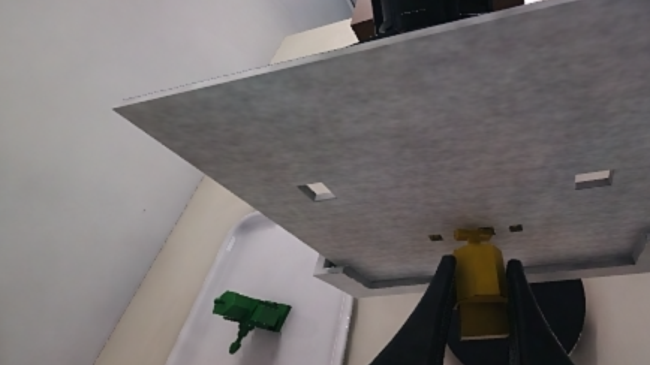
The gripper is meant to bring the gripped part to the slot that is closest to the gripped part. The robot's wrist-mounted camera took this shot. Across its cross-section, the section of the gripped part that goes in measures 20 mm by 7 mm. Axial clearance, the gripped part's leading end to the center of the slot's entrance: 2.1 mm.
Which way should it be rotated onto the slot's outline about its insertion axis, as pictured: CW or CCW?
CCW
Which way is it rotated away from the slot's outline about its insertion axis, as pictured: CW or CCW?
CW
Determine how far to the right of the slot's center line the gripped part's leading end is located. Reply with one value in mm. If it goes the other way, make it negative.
-1.0
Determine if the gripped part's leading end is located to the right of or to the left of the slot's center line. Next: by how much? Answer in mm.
1.0 mm left
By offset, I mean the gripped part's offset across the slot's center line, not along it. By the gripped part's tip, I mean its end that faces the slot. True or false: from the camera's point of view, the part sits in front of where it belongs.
True
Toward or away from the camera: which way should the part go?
Away from the camera
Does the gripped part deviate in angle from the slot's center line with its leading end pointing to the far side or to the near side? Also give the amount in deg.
0°
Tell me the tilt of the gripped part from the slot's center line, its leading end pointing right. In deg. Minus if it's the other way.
-6
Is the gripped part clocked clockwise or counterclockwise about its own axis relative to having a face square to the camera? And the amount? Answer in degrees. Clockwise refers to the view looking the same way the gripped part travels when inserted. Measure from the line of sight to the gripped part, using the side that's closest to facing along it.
18° clockwise
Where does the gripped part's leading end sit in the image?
(473,231)
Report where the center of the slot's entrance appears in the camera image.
(474,233)
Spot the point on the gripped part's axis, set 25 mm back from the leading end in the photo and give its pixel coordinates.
(478,276)
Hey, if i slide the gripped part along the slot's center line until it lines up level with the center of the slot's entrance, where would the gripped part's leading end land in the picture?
(473,228)
